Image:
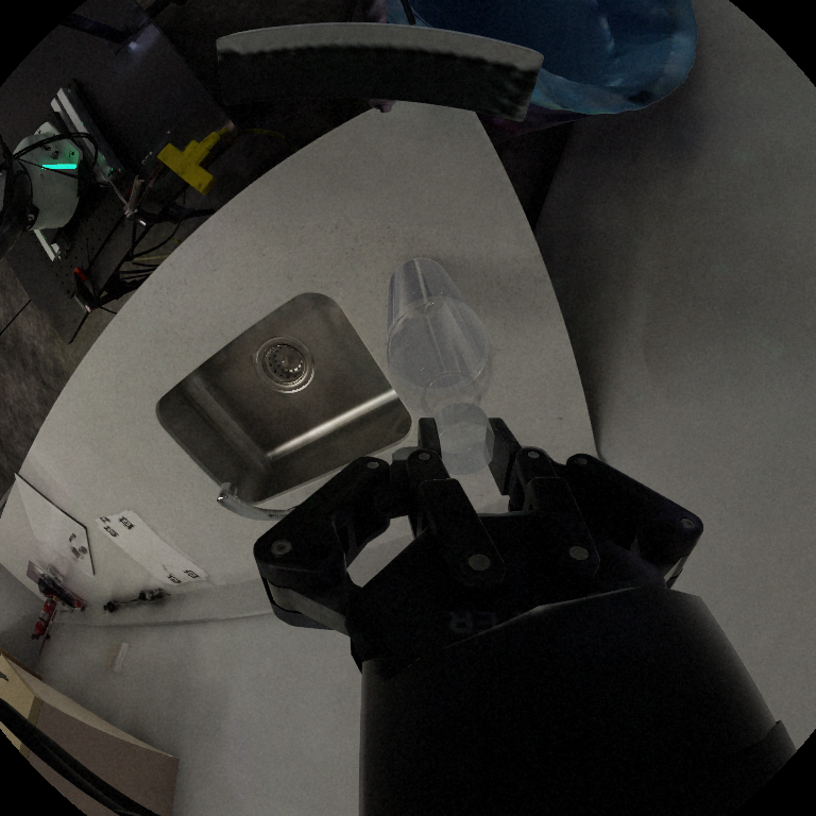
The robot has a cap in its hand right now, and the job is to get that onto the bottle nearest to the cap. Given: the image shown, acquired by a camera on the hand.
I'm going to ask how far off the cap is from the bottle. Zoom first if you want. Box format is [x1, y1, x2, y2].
[380, 340, 520, 480]
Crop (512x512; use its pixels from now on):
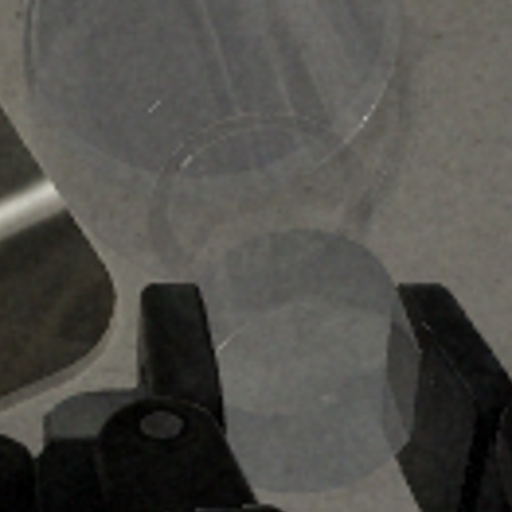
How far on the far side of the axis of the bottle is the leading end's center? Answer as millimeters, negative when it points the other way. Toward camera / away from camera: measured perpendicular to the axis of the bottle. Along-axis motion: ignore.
+3.5
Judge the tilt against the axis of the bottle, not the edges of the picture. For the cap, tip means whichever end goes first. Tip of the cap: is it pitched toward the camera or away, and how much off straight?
Away, 3°
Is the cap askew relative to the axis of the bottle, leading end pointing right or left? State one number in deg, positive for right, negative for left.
0
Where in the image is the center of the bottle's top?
(262, 219)
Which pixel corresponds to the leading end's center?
(291, 326)
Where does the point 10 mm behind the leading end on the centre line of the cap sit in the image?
(301, 369)
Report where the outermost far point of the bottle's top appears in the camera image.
(286, 308)
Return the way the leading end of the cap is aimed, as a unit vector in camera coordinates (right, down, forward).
[-0.01, -0.49, 0.87]
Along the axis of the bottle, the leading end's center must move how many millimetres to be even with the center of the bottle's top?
21.9 mm
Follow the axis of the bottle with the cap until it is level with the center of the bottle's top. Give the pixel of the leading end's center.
(267, 238)
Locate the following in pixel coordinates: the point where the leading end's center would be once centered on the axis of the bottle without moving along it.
(285, 306)
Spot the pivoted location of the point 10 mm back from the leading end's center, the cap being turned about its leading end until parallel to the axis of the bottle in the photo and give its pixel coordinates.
(303, 372)
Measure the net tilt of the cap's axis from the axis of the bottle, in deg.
3
